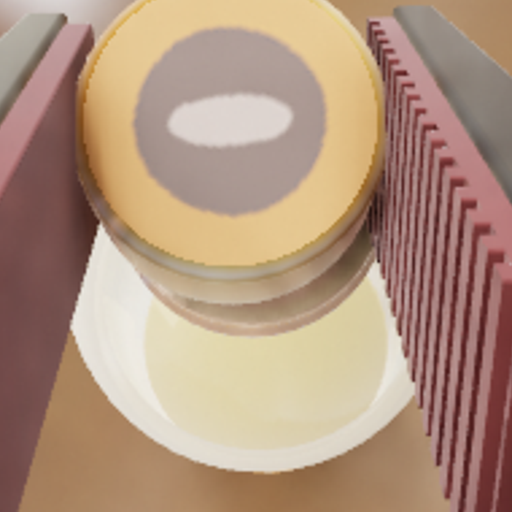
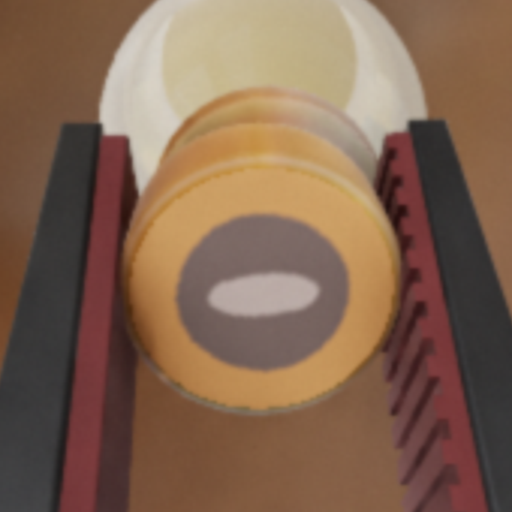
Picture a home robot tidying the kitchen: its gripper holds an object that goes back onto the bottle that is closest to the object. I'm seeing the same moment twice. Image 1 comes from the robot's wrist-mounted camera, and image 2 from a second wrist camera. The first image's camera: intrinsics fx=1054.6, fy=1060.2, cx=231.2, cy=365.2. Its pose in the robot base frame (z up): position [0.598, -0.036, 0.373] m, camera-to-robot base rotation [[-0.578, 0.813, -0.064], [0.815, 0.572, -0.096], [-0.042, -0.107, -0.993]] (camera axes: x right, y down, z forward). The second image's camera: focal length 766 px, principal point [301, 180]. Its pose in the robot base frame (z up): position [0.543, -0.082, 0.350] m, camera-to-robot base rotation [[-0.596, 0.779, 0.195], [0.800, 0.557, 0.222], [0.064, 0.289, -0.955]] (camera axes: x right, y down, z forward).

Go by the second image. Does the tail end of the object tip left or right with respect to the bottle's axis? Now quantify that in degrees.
right, 1.6 deg
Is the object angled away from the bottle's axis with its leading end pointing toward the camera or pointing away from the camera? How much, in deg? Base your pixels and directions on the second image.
toward, 1.0 deg
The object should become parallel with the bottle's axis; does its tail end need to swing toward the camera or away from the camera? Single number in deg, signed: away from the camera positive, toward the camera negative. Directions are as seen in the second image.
-1.0
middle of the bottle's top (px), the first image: [251, 190]
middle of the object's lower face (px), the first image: [231, 159]
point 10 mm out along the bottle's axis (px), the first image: [249, 167]
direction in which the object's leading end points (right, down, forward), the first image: [0.01, 0.09, 1.00]
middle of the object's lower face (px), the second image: [258, 247]
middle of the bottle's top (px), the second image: [270, 213]
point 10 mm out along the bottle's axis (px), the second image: [272, 238]
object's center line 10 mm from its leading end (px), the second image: [262, 280]
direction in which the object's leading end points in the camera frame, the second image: [-0.09, -0.30, 0.95]
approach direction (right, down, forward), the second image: [-0.06, -0.29, 0.96]
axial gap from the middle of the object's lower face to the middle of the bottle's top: 12.9 mm
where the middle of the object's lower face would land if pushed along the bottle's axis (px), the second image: [257, 213]
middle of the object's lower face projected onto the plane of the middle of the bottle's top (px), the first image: [236, 191]
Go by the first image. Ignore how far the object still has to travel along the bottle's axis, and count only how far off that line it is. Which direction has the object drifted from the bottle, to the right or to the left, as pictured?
It has drifted to the left.
